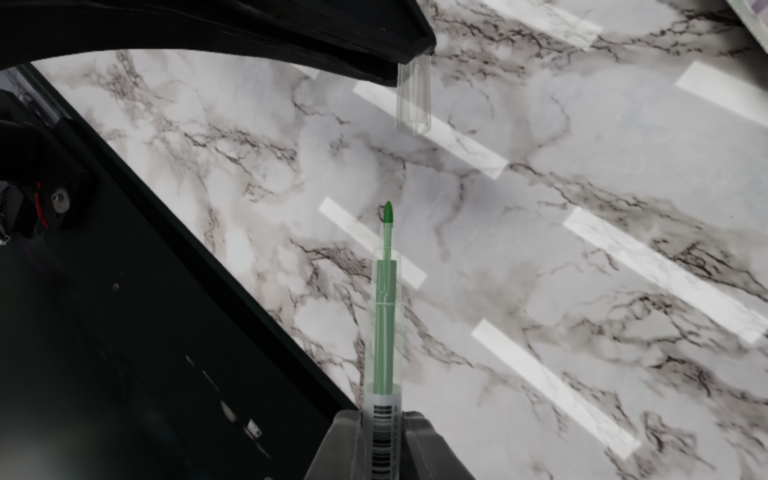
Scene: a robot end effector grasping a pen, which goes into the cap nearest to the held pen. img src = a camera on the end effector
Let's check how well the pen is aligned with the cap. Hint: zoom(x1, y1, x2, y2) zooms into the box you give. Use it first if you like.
zoom(270, 60, 520, 310)
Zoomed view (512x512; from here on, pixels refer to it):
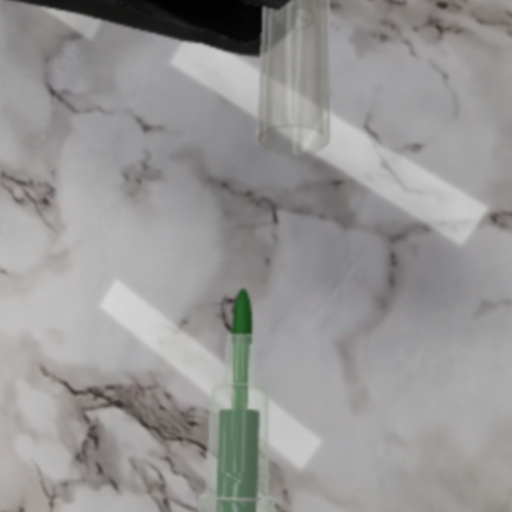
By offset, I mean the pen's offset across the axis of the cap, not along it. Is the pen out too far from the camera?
No
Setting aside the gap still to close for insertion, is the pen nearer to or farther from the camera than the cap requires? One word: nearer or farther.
nearer
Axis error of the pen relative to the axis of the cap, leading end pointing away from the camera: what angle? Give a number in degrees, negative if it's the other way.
-1
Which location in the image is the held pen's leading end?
(243, 288)
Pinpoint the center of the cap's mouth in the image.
(293, 140)
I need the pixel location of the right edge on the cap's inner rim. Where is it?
(323, 141)
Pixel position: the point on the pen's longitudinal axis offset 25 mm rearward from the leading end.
(237, 481)
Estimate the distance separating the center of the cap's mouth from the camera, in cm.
10.4 cm
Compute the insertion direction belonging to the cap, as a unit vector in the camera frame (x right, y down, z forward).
[0.03, -0.99, 0.11]
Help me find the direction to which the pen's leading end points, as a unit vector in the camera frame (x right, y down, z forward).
[0.03, -0.99, 0.10]
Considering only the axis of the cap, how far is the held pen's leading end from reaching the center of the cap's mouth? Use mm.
23.2 mm
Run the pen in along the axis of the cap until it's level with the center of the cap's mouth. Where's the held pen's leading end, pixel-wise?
(247, 119)
